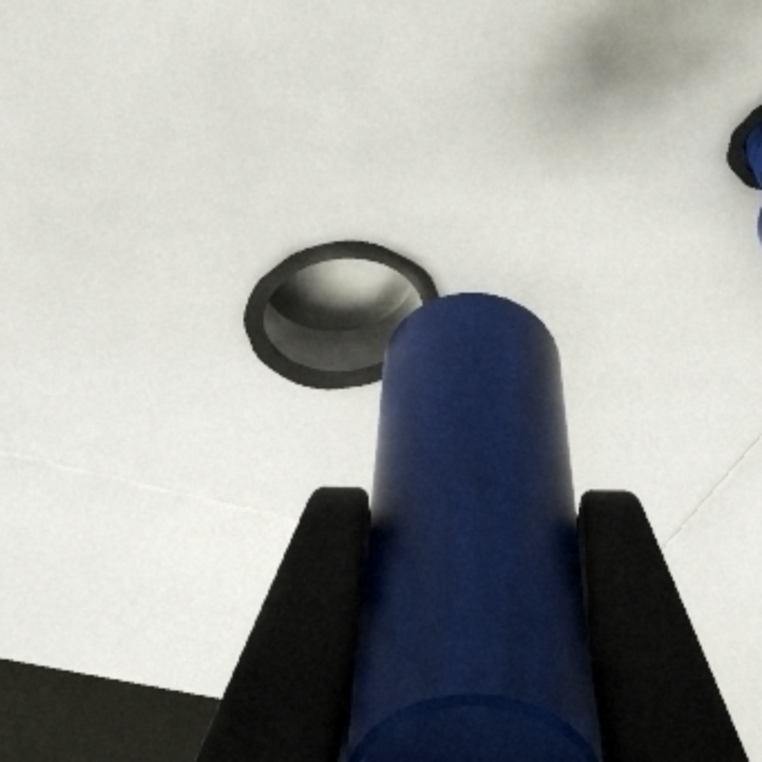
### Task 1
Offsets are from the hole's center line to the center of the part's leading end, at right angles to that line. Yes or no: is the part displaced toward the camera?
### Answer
Yes
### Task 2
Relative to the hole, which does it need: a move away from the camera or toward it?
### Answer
away
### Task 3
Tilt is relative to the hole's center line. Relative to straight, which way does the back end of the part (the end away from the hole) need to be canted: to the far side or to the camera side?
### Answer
Far side
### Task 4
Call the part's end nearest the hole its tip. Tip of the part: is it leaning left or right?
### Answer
Right.
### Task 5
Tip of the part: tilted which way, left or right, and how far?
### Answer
6.5° to the right
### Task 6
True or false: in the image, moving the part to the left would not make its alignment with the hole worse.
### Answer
True
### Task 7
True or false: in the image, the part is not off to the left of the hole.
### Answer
True
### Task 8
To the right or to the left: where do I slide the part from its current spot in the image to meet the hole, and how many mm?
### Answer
To the left, 12 mm
